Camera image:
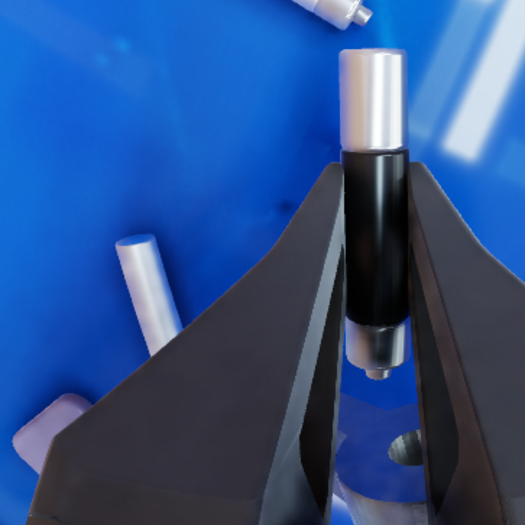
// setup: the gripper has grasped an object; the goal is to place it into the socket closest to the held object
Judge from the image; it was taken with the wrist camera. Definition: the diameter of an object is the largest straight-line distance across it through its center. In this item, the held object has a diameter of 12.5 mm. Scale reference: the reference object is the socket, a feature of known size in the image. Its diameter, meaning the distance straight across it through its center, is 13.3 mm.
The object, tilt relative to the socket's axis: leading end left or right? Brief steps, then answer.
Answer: Leading end at (378, 374)
50 mm back along its center line: (374, 132)
If it were straight, that would be at (318, 139)
The difference has a component of 56.2 px right
At about 5.54 px/mm, that's 56.2 / 5.54 = 10.1 mm
Its rear end leans asin(10.1 / 50) = 12° that way, so its leading end points left
So: Left
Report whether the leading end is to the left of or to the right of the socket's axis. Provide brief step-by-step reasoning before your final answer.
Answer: Leading end at (378, 374), socket at (419, 446)
Gap along the axis ≈ 22.1 mm
Pushed straight in, it lands at (401, 454)
Its miss has a component of 19.6 px left
Scale that way ≈ 4.79 px/mm
Offset = 19.6 / 4.79 = 4.1 mm
So: Left
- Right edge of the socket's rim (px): (450, 438)
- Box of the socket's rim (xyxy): [388, 428, 450, 466]
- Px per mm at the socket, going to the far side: 2.7
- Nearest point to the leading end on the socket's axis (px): (398, 367)
